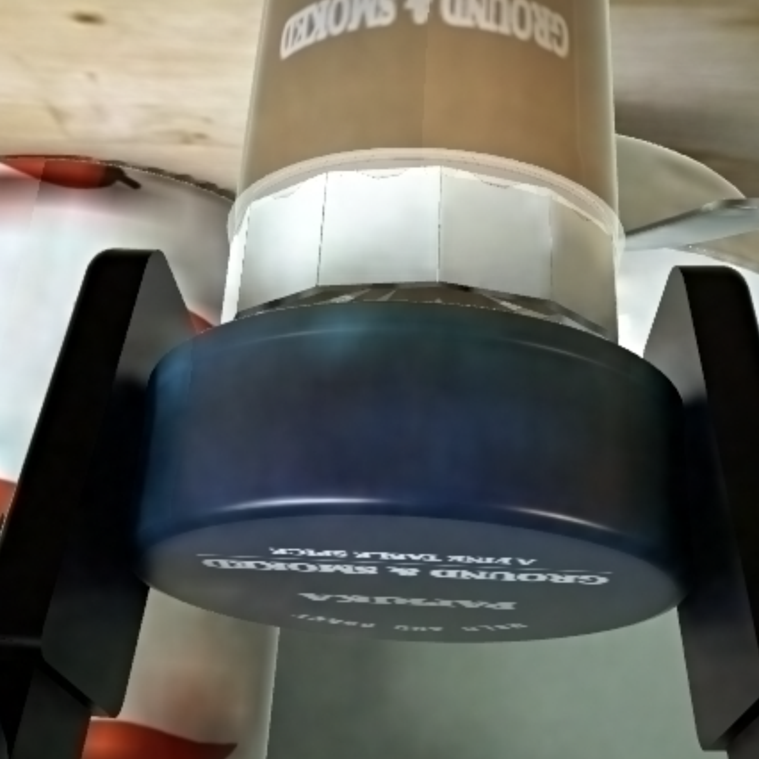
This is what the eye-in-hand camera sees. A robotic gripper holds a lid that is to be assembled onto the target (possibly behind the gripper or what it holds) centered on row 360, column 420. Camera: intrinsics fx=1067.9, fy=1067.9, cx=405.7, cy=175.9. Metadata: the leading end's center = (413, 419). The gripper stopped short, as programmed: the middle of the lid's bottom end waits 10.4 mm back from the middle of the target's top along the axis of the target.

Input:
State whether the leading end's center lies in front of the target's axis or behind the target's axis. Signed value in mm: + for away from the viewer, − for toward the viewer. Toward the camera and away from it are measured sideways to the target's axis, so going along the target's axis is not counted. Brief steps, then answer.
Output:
Leading end at (413, 419), target at (420, 360)
Gap along the axis ≈ 10.4 mm
Pushed straight on, it lands at (417, 319)
Its miss has a component of 40.6 px toward the viewer
Scale that way ≈ 3.2 px/mm
Offset = 40.6 / 3.2 = 12.7 mm
So: -12.7
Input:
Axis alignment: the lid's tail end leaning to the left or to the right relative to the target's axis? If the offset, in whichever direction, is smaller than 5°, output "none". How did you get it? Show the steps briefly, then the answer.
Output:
Leading end at (413, 419)
10 mm back along its center line: (409, 522)
If it were straight, that would be at (409, 524)
The difference has a component of 0.8 px to the left
At about 10.7 px/mm, that's 0.8 / 10.7 = 0.1 mm
Its tail end leans asin(0.1 / 10) = 1° that way, so its leading end points to the right
So: none
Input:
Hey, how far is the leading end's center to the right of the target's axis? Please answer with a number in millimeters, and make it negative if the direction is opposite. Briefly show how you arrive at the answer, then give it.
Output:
Leading end at (413, 419), target at (420, 360)
Gap along the axis ≈ 10.4 mm
Pushed straight on, it lands at (417, 319)
Its miss has a component of 4.3 px to the left
Scale that way ≈ 9.24 px/mm
Offset = 4.3 / 9.24 = 0.5 mm
So: -0.5
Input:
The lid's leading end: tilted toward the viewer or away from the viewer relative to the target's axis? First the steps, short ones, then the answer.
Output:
If it were straight, the lid would be seen about 74° from end-on
It's seen about 69° from end-on
Its tail end leans 74 - 69 = 5° toward the viewer, so its leading end points away from the viewer
So: Away
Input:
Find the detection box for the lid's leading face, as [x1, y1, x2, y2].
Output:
[148, 299, 684, 499]
